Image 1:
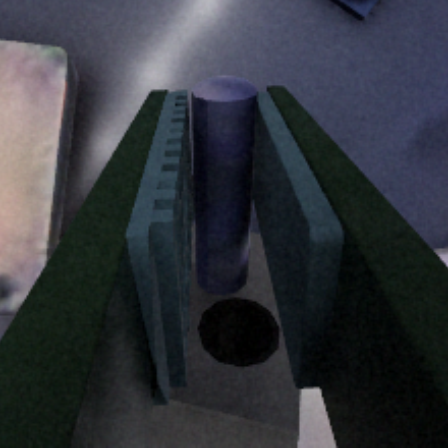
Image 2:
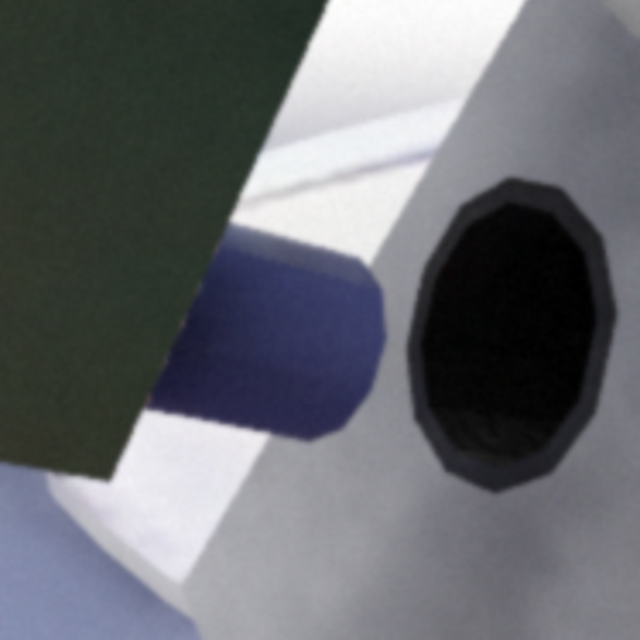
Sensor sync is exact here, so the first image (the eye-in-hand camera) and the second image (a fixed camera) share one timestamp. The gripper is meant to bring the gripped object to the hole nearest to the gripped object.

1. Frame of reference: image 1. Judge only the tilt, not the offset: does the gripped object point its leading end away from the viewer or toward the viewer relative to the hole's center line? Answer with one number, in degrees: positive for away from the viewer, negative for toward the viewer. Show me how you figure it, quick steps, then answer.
If it were straight, the gripped object would be seen about 52° from end-on
It's seen about 47° from end-on
Its back end leans 52 - 47 = 5° toward the viewer, so its leading end points away from the viewer
Answer: 5
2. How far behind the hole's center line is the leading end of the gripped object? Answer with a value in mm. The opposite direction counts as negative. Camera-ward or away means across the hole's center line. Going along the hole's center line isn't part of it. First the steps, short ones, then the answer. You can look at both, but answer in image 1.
Image 1: leading end at [222, 278], hole at [239, 328]
Image 2: leading end at [335, 348], hole at [501, 334]
Let g be the gap along the axis, d the offset away from image 1's camera, and s the offset to the right in image 1
s ≈ -4.6 mm
In image 1 it looks 10.4 mm out along the axis: 0.71 g + 0.7 d + 0.02 s = 10.4
In image 2 it looks 2.4 mm across the axis (down is positive): 0.89 d - 0.46 s = 2.4
Solving: g = 14.5 mm, d = 0.3 mm
Answer: 0.3
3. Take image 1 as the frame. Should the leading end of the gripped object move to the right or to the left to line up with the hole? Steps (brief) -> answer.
Leading end at [222, 278], hole at [239, 328]
Gap along the axis ≈ 14.3 mm
Pushed straight in, it lands at [220, 326]
Its miss has a component of 18.6 px to the left
Scale that way ≈ 4.08 px/mm
Offset = 18.6 / 4.08 = 4.6 mm
Answer: right
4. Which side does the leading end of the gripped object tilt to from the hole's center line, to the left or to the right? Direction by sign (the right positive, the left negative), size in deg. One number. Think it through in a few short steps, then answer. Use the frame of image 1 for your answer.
Leading end at [222, 278]
30 mm back along its center line: [222, 163]
If it were straight, that would be at [225, 158]
The difference has a component of 2.6 px to the left
At about 4.92 px/mm, that's 2.6 / 4.92 = 0.5 mm
Its back end leans asin(0.5 / 30) = 1° that way, so its leading end points to the right
Answer: 1
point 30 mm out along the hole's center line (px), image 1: [244, 221]
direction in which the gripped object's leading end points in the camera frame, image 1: [0.00, 0.90, 0.43]
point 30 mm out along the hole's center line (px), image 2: [84, 275]
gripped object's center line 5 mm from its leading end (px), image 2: [266, 333]
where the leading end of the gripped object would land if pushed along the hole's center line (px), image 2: [538, 376]
